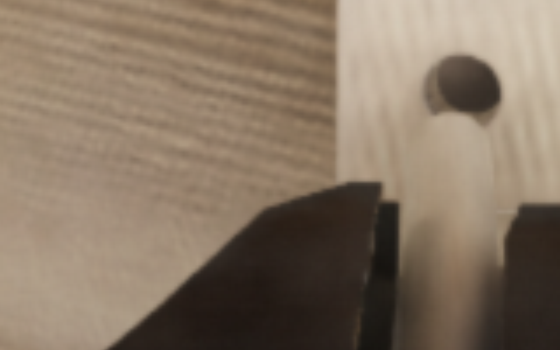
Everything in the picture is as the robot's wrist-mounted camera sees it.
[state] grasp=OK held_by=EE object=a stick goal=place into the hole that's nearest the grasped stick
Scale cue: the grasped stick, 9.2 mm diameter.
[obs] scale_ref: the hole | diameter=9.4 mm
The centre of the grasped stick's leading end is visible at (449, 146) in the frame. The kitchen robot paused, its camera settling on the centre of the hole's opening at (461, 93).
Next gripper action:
Swing the stick's back end 6° to the left and 21° toward the top of the picture, pivoting on its leading end. Shift the stick 4.4 mm toward the top of the picture. Then push it straight in.
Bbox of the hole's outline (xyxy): [422, 54, 500, 132]
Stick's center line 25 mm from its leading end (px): (450, 302)
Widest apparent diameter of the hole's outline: 80 px
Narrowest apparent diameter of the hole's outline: 77 px
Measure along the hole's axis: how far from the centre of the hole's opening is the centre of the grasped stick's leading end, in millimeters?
Unclear from nearly end-on: about 3 to 16 mm. A side view would settle it.
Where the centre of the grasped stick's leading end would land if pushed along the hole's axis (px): (458, 130)
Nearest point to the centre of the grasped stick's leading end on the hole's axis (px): (452, 107)
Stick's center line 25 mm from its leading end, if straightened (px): (417, 207)
